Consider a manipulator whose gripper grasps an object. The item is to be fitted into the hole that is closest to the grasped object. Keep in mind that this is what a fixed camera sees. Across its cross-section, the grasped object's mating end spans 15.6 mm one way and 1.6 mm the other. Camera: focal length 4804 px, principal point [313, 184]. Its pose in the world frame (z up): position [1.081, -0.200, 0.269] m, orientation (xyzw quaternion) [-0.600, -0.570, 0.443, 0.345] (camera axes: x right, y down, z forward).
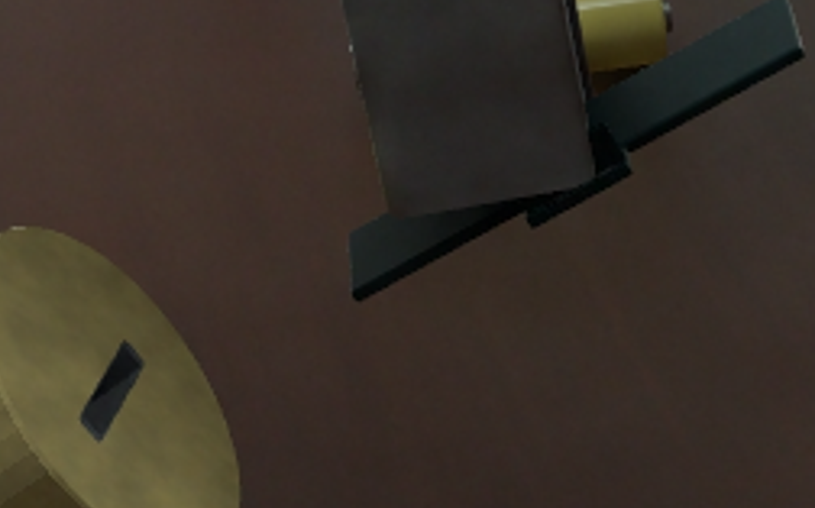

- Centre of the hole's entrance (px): [112, 390]
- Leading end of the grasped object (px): [351, 268]
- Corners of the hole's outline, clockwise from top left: [123, 344], [141, 366], [101, 437], [82, 415]
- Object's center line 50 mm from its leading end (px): [765, 40]
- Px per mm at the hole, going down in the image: 9.3
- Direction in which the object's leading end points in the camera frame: [-0.86, 0.48, 0.19]
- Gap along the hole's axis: 29.1 mm
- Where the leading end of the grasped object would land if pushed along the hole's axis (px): [149, 405]
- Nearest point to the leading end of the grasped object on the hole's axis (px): [315, 252]

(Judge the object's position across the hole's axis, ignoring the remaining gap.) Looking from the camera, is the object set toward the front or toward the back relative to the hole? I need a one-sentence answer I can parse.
It is set toward the back.

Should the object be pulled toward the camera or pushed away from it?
pulled

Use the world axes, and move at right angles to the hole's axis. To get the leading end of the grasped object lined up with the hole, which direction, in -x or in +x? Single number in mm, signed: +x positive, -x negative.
3.8

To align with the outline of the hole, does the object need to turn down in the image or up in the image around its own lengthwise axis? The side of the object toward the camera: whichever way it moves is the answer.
Up

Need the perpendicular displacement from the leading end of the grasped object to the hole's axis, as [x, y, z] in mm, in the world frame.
[3.8, -3.2, 3.9]

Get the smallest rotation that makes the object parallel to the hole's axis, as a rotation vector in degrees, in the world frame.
[9, 5, -10]

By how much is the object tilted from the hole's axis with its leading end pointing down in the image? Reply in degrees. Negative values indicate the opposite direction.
-5

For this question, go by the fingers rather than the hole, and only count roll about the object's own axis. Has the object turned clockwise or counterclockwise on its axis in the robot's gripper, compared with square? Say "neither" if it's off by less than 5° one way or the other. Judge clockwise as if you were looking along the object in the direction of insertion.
Counterclockwise

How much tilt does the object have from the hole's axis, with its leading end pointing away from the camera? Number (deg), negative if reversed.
-14
